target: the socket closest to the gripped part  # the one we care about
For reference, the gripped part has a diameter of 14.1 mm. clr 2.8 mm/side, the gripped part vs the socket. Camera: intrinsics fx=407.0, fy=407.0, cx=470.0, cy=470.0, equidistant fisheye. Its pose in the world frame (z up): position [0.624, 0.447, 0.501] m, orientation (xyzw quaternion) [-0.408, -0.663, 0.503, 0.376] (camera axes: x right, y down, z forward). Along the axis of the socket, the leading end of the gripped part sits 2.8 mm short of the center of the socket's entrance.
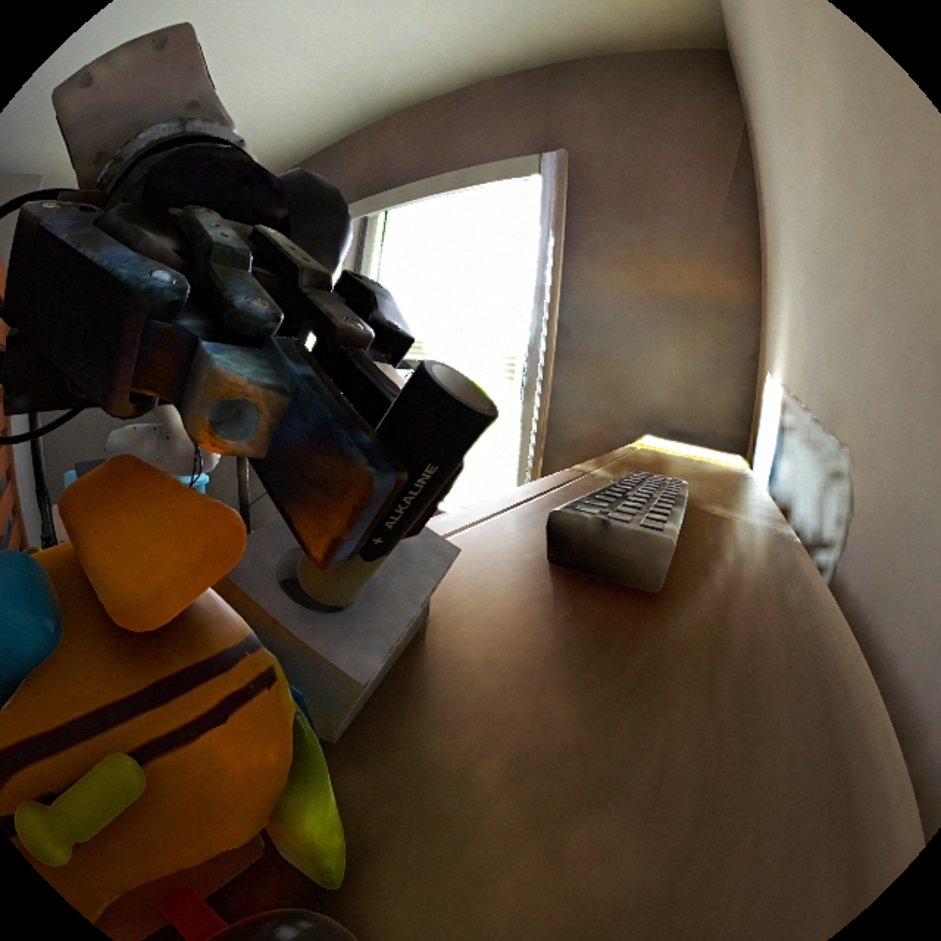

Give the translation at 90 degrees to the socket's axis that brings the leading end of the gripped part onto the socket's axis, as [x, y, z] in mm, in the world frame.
[-1.7, -2.7, 1.3]
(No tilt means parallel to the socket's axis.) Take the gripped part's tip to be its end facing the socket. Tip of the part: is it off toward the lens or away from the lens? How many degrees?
Away from the lens, 6°
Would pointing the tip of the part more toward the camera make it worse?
No
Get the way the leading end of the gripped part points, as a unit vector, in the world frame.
[-0.04, -0.57, -0.82]
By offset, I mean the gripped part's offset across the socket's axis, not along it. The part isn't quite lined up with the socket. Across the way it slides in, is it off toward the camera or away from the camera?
toward
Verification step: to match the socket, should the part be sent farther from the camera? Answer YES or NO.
YES
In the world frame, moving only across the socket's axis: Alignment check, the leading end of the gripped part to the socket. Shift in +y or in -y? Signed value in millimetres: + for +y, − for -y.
-2.7
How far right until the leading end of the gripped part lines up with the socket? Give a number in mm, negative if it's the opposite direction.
-1.8
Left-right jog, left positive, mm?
1.8 mm
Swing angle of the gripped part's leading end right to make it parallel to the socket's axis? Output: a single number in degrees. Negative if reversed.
7
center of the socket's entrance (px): (317, 577)
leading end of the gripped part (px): (325, 581)
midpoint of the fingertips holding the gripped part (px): (400, 517)
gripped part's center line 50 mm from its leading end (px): (460, 388)
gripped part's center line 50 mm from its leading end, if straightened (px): (428, 360)
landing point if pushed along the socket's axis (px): (322, 589)
